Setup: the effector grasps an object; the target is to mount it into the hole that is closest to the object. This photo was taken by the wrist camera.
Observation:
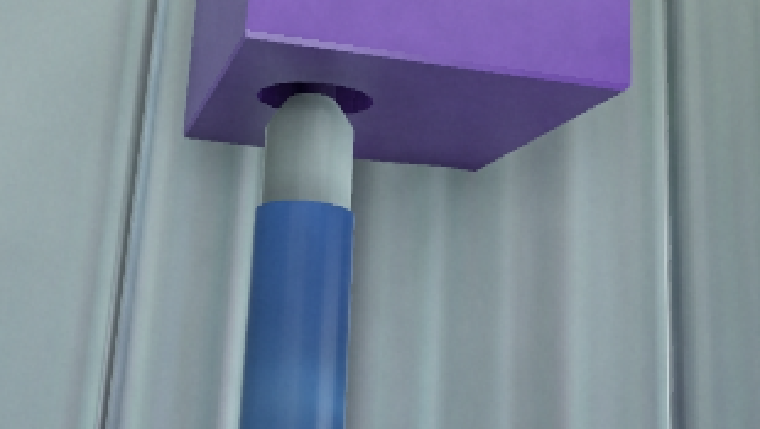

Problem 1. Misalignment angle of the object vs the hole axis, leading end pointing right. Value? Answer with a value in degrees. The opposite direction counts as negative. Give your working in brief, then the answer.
Leading end at (311, 101)
30 mm back along its center line: (293, 397)
If it were straight, that would be at (291, 398)
The difference has a component of 2.3 px right
At about 10.42 px/mm, that's 2.3 / 10.42 = 0.2 mm
Its tail end leans asin(0.2 / 30) = 0° that way
Answer: 0

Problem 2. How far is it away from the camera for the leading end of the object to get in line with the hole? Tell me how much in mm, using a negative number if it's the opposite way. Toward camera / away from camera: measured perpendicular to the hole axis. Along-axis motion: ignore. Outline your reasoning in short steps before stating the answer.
Leading end at (311, 101), hole at (315, 99)
Gap along the axis ≈ 2.1 mm
Pushed straight in, it lands at (312, 82)
Its miss has a component of 17.2 px towards the camera
Scale that way ≈ 2.67 px/mm
Offset = 17.2 / 2.67 = 6.4 mm
Answer: 6.4

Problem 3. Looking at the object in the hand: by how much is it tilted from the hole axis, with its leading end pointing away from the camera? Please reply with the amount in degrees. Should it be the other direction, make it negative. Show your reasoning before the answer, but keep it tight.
If it were straight, the object would be seen about 74° from end-on
It's seen about 70° from end-on
Its tail end leans 74 - 70 = 4° towards the camera, so its leading end points away from the camera
Answer: 4

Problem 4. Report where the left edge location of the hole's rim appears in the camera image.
(256, 95)

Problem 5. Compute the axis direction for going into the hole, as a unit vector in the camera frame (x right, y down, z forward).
[0.06, -0.96, 0.27]

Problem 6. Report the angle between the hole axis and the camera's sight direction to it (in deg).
74

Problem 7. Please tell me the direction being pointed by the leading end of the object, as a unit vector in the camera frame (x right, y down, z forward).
[0.06, -0.94, 0.34]

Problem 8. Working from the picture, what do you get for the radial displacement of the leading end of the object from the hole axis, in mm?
6.4
